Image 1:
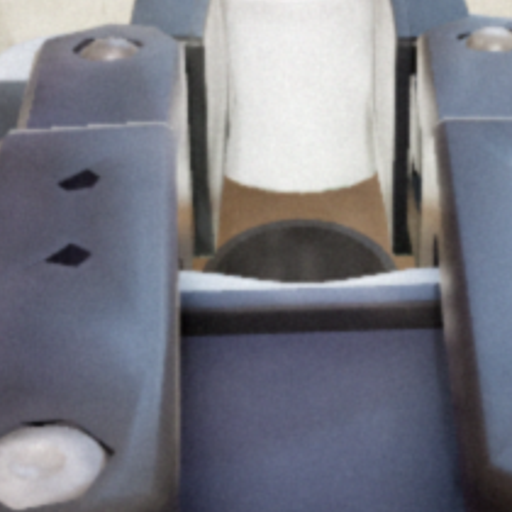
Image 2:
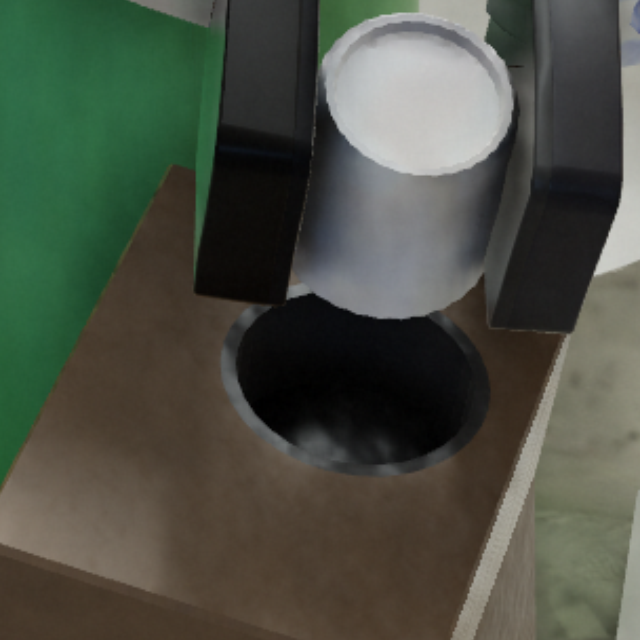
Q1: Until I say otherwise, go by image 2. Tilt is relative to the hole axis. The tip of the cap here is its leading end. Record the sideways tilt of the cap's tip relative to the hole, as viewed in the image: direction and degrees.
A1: Left, 2°
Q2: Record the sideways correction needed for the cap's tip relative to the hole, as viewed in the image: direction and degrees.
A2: Right, 2°
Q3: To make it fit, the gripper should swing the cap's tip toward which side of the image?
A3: Right
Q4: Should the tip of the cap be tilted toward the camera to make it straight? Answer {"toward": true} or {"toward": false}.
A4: {"toward": true}
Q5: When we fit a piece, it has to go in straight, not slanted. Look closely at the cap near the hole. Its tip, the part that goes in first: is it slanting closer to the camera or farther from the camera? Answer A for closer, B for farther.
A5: B
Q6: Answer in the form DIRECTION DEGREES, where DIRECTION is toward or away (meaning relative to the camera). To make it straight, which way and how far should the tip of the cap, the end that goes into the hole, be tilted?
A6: toward 16
